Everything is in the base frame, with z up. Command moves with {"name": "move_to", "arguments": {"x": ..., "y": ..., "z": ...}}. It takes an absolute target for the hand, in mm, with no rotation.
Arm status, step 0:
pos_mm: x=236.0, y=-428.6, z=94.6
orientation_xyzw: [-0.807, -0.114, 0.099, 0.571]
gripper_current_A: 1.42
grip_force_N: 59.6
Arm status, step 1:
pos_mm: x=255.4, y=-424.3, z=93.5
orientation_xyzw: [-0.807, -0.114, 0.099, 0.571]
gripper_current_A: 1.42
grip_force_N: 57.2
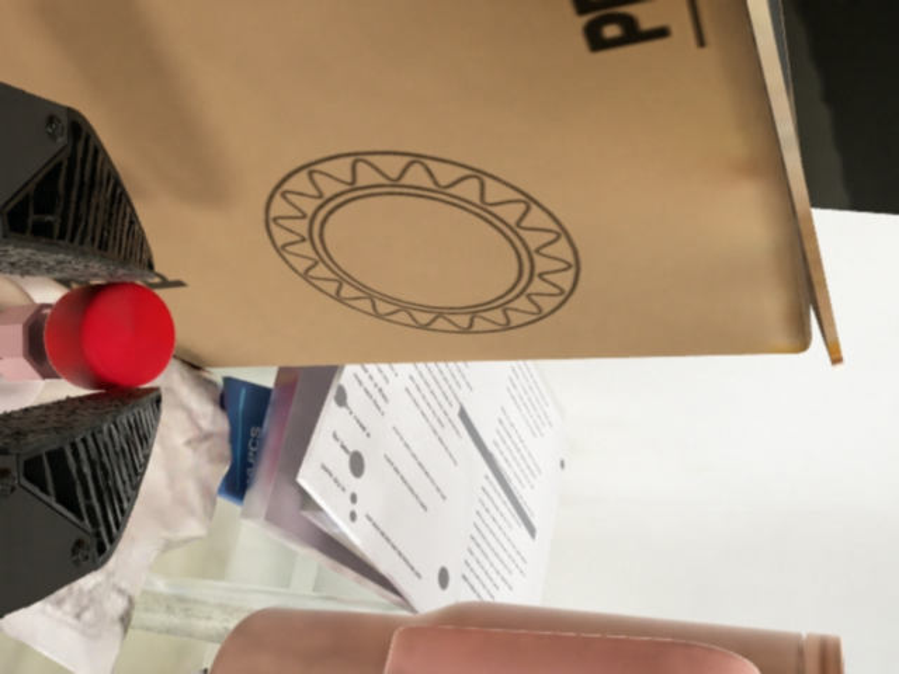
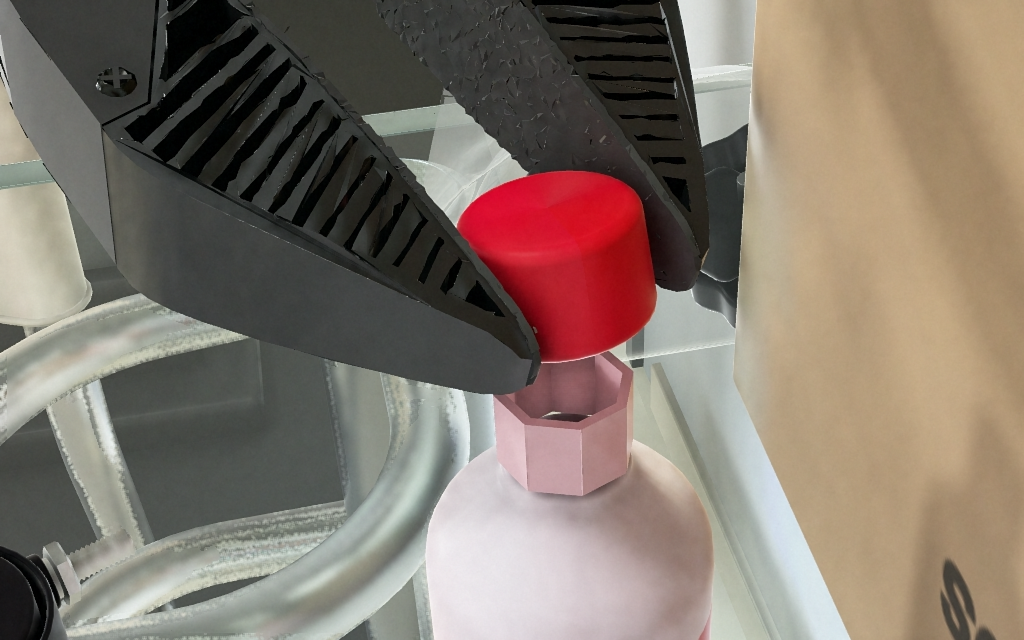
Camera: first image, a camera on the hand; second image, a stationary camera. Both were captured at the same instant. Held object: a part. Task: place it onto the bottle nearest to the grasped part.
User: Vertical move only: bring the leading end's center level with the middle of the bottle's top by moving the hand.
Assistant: {"name": "move_to", "arguments": {"x": 255.4, "y": -424.3, "z": 82.3}}

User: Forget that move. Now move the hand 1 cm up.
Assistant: {"name": "move_to", "arguments": {"x": 255.4, "y": -424.3, "z": 103.5}}
